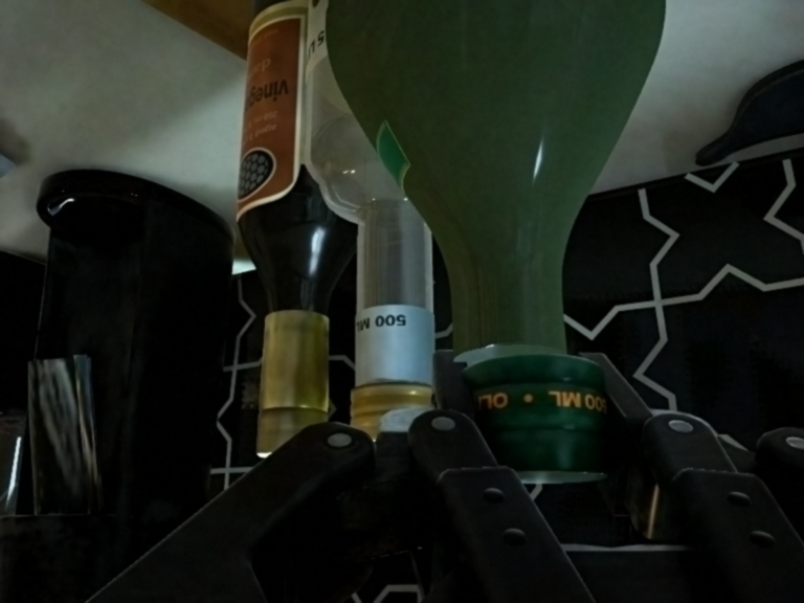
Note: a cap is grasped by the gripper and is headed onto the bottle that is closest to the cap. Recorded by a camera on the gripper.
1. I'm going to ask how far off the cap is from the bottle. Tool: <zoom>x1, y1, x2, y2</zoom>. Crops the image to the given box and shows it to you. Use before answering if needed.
<zoom>380, 300, 640, 560</zoom>
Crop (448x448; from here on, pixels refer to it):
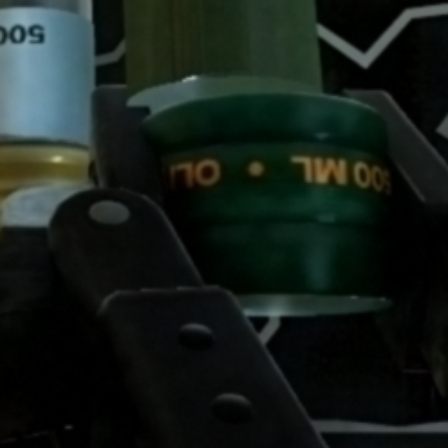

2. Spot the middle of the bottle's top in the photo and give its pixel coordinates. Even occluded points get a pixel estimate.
(224, 101)

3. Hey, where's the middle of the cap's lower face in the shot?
(259, 120)

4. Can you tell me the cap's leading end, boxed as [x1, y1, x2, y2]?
[138, 89, 385, 145]

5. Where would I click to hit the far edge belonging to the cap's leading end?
(259, 145)

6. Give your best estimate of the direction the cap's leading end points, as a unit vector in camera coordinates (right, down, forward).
[0.01, -0.95, 0.33]

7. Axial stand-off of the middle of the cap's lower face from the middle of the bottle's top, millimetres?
3 mm

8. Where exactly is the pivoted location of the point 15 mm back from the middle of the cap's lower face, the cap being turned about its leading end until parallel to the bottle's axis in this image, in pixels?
(267, 238)

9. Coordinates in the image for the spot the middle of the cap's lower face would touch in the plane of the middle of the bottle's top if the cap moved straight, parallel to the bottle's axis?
(258, 97)

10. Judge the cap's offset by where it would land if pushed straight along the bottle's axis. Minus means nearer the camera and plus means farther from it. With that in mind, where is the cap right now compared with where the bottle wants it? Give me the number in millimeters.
-2 mm

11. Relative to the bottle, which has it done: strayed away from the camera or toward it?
toward

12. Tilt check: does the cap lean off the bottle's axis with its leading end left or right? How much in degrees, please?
1° right
